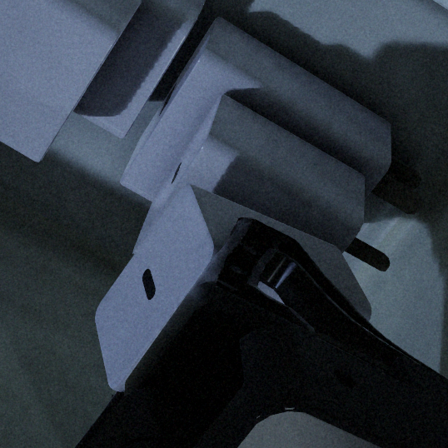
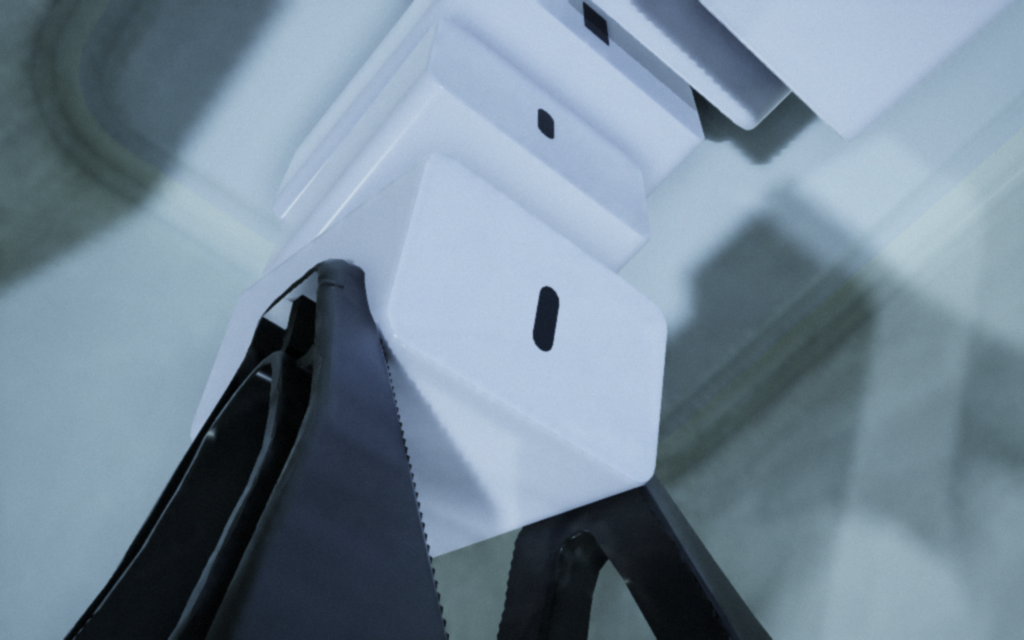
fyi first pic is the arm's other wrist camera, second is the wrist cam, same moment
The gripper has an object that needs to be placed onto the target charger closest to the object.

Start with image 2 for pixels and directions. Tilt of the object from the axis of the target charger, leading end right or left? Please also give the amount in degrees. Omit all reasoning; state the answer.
4 deg right
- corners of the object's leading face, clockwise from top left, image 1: [185, 178], [335, 243], [244, 357], [92, 309]
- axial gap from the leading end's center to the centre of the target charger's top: 14 mm
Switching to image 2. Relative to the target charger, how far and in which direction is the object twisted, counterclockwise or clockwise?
It's twisted 5° clockwise.
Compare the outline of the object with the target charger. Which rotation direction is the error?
Clockwise
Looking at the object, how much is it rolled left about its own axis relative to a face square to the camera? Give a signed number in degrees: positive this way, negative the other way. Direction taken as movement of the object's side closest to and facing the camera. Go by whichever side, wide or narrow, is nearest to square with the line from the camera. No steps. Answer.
-31
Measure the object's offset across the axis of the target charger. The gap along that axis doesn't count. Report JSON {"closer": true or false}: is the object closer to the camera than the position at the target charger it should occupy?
{"closer": true}
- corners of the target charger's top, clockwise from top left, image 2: [431, 77], [651, 241], [466, 425], [258, 294]
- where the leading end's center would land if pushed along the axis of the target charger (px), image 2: [457, 241]
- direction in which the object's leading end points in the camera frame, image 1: [-0.32, -0.56, 0.76]
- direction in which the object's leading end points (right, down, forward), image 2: [0.15, -0.81, 0.57]
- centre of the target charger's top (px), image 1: [244, 243]
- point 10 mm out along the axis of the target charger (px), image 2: [445, 306]
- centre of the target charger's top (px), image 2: [450, 268]
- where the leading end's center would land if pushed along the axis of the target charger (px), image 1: [226, 241]
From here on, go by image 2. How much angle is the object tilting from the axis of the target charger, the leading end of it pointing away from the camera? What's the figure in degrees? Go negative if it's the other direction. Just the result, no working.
-22
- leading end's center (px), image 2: [450, 295]
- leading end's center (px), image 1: [217, 275]
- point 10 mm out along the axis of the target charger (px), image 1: [239, 267]
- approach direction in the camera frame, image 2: [0.03, -0.55, 0.84]
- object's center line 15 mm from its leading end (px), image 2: [427, 392]
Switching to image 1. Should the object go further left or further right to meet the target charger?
right
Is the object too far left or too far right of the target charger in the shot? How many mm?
Left, 4 mm
